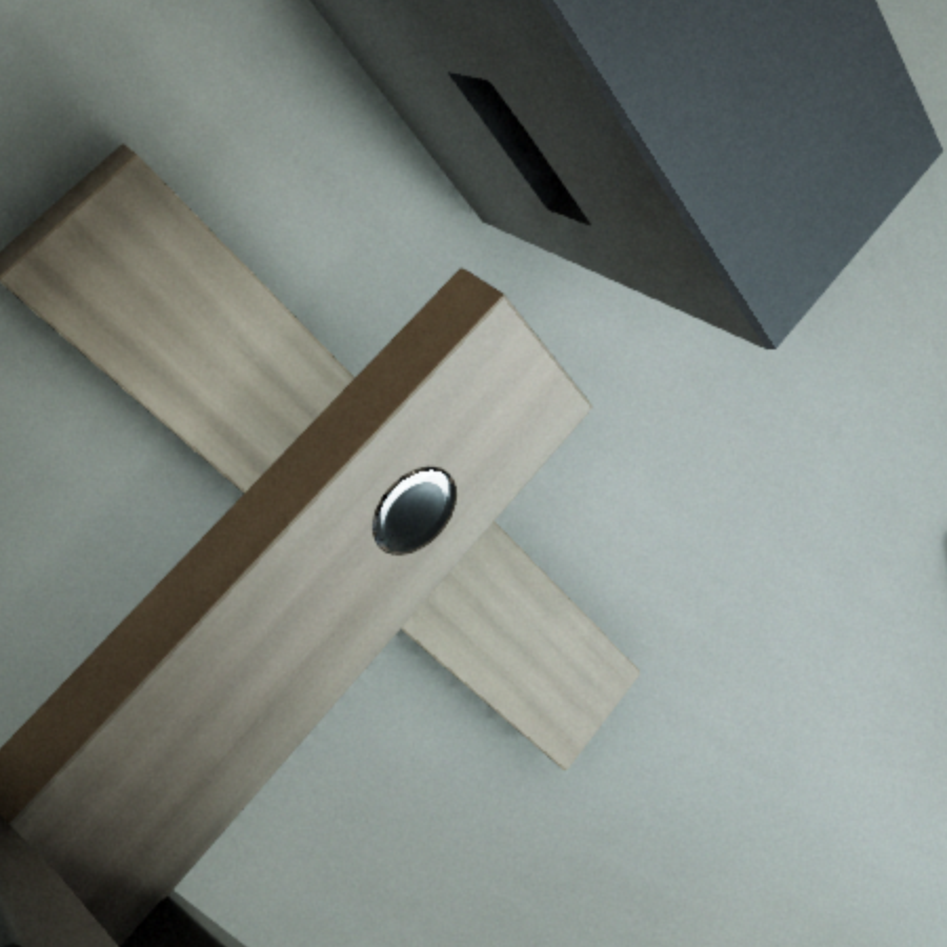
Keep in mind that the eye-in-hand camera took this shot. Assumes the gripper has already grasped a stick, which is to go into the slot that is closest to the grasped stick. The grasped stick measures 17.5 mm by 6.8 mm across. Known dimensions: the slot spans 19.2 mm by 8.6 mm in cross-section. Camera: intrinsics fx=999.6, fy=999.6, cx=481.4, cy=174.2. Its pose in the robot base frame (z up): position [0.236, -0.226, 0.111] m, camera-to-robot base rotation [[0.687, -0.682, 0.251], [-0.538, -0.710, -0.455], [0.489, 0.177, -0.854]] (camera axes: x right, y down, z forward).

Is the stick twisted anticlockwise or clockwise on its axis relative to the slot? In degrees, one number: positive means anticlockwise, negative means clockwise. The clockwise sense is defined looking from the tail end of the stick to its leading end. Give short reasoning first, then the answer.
Across its leading end, its midline runs from (483, 277) to (572, 391)
Matched to the slot, that would run from (475, 273) to (580, 396)
So it's rolled about 8° clockwise
Answer: -8
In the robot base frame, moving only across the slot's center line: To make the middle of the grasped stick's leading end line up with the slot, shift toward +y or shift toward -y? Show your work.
Move to the right ≈ -12.6 mm, along [0.00, -0.84, 0.54]
Move away from the viewer ≈ 5.3 mm, along [0.00, -0.54, -0.84]
y: -12.6 × -0.84 + 5.3 × -0.54 = 7.7 mm
Answer: +y
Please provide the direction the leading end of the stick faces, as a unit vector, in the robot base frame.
[1.00, 0.02, 0.00]
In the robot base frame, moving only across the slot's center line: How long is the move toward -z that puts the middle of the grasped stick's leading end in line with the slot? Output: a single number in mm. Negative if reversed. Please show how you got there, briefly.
Move to the right ≈ -12.6 mm, along [0.00, -0.84, 0.54]
Move away from the viewer ≈ 5.3 mm, along [0.00, -0.54, -0.84]
z: -12.6 × 0.54 + 5.3 × -0.84 = -11.3 mm
Answer: 11.3
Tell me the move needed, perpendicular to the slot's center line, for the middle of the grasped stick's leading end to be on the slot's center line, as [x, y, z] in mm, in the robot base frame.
[0.0, 7.8, -11.3]
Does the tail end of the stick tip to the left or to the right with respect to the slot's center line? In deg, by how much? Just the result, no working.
Right, 1 deg
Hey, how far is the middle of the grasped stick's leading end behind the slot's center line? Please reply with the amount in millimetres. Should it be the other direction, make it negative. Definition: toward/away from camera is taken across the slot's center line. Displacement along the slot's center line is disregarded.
-5.3
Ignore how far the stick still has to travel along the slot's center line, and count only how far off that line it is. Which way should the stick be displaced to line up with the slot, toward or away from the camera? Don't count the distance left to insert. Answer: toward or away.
away
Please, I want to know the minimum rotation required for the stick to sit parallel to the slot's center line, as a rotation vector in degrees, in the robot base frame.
[0, 0, -1]
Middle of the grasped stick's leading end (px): (530, 337)
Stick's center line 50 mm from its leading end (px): (91, 819)
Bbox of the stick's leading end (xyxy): [461, 263, 595, 407]
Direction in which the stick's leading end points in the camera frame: [0.68, -0.69, 0.24]
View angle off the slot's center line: 73 deg
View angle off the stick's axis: 81 deg
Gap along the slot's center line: 13.5 mm
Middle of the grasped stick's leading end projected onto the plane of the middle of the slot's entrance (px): (630, 230)
